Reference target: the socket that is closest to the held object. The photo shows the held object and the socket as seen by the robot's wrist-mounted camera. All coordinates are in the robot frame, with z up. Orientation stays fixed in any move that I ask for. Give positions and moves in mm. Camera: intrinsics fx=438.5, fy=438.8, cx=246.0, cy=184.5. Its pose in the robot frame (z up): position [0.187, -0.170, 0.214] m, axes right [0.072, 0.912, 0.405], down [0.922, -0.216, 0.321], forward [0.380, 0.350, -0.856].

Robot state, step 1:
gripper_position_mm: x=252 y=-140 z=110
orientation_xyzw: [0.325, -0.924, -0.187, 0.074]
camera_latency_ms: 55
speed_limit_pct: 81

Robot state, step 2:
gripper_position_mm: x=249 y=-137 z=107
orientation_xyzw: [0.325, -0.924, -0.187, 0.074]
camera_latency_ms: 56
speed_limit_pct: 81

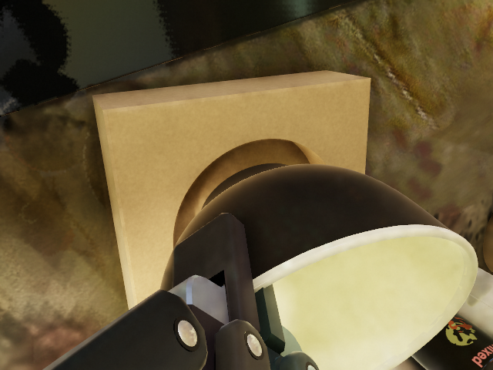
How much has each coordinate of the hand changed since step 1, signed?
x=-3 y=3 z=-3
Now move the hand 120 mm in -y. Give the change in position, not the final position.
x=0 y=-120 z=0
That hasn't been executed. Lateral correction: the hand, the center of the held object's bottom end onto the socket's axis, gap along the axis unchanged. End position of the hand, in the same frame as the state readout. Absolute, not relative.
x=268 y=-128 z=107
